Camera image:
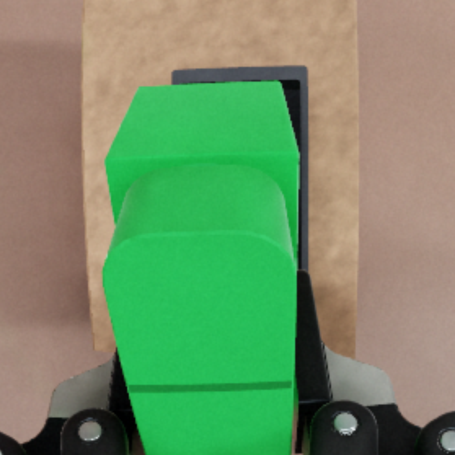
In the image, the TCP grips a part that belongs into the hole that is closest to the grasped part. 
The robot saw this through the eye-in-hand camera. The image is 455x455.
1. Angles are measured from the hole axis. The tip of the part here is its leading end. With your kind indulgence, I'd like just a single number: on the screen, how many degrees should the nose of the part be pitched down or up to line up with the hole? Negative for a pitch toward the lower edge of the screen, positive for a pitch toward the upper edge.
-24°
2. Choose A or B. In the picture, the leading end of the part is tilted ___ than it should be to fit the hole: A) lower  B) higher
B
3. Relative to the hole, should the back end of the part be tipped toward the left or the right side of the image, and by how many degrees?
Toward the left side, 10 degrees
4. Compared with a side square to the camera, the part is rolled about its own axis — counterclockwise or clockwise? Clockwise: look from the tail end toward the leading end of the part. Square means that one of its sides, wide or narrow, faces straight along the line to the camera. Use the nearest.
counterclockwise
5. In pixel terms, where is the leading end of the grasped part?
(216, 208)
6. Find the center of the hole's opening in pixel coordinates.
(239, 196)
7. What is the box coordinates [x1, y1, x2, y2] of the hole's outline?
[178, 79, 300, 308]
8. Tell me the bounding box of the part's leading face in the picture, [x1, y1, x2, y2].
[136, 80, 281, 310]
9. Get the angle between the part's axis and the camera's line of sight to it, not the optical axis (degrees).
30°
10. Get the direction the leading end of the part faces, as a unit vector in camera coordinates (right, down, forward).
[-0.04, -0.49, 0.87]
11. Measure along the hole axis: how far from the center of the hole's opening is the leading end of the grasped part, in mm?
Can't tell exactly when looking along the axis: about 17 to 35 mm. A look from the side would help.
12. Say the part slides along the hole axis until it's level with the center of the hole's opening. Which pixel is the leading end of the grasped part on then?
(239, 195)
